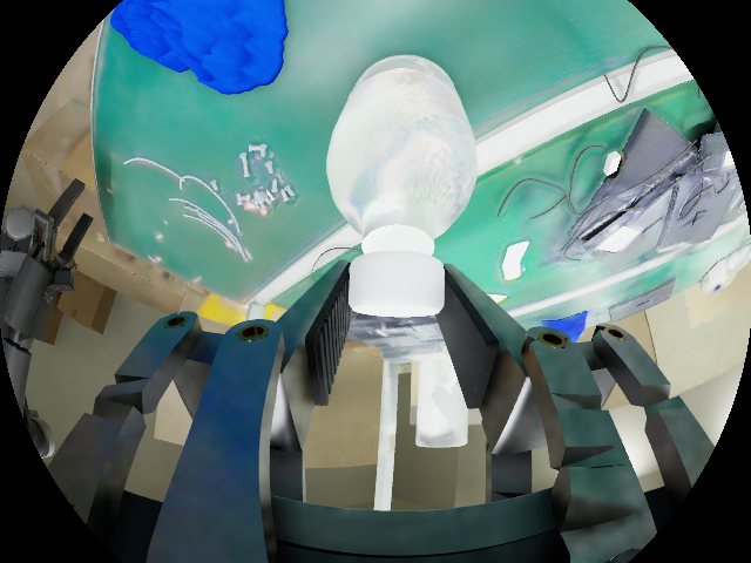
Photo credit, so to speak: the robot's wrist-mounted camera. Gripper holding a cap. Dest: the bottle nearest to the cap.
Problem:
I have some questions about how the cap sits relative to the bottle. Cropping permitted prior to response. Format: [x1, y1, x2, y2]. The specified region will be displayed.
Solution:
[320, 190, 480, 350]
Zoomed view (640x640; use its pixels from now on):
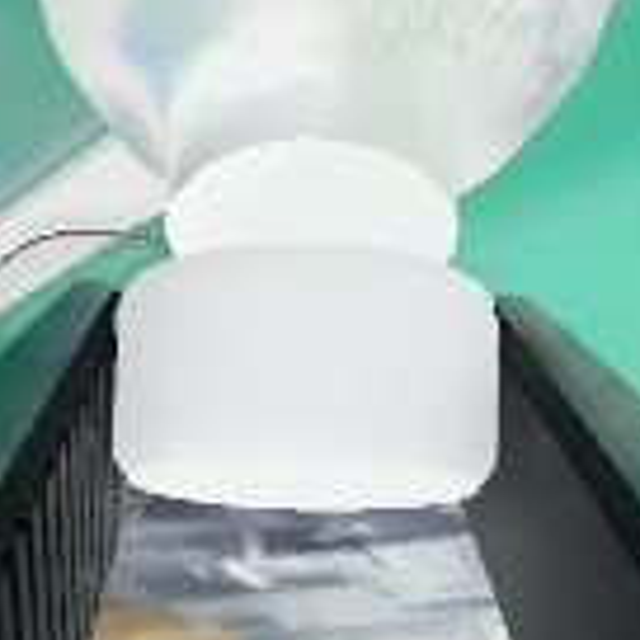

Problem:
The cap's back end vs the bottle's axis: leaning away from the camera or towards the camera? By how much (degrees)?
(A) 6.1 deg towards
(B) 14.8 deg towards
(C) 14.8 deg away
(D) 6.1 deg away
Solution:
C

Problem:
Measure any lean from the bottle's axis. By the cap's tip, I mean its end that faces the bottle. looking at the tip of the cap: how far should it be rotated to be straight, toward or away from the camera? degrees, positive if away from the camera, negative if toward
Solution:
+14.8°

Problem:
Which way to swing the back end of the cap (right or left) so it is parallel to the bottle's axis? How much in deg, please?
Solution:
0.1 deg right

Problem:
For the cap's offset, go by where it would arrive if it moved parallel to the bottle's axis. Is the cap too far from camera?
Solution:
No
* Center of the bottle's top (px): (311, 235)
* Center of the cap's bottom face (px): (307, 310)
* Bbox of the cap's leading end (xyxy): [119, 240, 494, 359]
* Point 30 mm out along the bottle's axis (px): (305, 509)
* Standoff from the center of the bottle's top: 11 mm
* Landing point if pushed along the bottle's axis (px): (309, 220)
